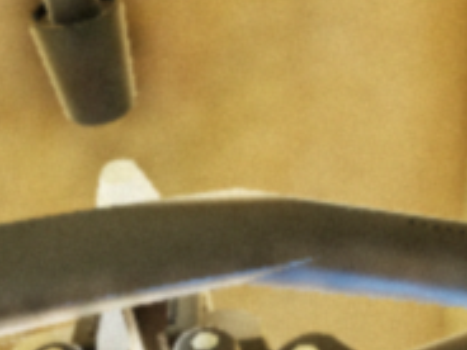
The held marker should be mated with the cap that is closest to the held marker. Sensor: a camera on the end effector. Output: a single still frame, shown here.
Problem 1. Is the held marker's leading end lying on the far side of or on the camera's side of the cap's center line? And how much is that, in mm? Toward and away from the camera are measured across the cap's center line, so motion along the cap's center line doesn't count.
8.6 mm to the camera's side
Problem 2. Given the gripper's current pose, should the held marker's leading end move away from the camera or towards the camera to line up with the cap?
Away
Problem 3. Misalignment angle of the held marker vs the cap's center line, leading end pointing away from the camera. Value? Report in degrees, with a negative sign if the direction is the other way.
-4.7
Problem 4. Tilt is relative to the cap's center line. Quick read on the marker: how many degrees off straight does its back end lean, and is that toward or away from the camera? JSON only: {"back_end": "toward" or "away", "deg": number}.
{"back_end": "away", "deg": 4.7}
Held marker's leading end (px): (119, 172)
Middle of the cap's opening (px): (100, 105)
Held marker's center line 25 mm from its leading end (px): (139, 251)
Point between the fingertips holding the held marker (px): (152, 282)
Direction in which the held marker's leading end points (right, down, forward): [-0.17, -0.82, -0.55]
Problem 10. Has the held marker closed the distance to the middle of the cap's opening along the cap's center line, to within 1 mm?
No
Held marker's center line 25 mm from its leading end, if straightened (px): (142, 257)
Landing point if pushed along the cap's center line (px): (106, 125)
